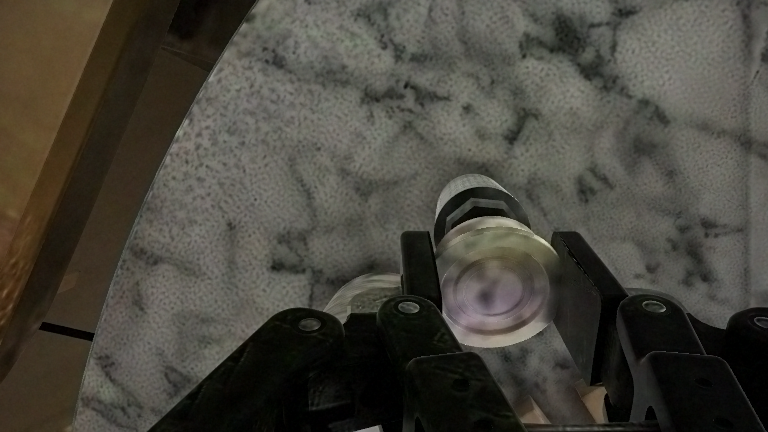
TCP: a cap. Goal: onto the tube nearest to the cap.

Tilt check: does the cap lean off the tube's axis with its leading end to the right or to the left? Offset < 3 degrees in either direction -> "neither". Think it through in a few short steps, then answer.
Leading end at (487, 263)
10 mm back along its center line: (492, 286)
If it were straight, that would be at (490, 270)
The difference has a component of 3.2 px to the right
At about 4.13 px/mm, that's 3.2 / 4.13 = 0.8 mm
Its tail end leans asin(0.8 / 10) = 5° that way, so its leading end points to the left
Answer: Left
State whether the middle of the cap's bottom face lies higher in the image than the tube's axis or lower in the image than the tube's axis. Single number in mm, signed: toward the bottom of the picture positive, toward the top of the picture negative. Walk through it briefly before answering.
Leading end at (487, 263), tube at (484, 241)
Gap along the axis ≈ 12.0 mm
Pushed straight on, it lands at (484, 254)
Its miss has a component of 13.1 px toward the bottom of the picture
Scale that way ≈ 3.57 px/mm
Offset = 13.1 / 3.57 = 3.7 mm
Answer: 3.7
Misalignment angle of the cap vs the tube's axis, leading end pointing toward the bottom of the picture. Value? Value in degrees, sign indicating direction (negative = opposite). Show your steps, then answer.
Leading end at (487, 263)
10 mm back along its center line: (492, 286)
If it were straight, that would be at (490, 270)
The difference has a component of 16.1 px toward the bottom of the picture
At about 4.01 px/mm, that's 16.1 / 4.01 = 4.0 mm
Its tail end leans asin(4.0 / 10) = 24° that way, so its leading end points toward the top of the picture
Answer: -24
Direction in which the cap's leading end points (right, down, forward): [0.01, -0.51, 0.86]
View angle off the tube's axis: 9 degrees
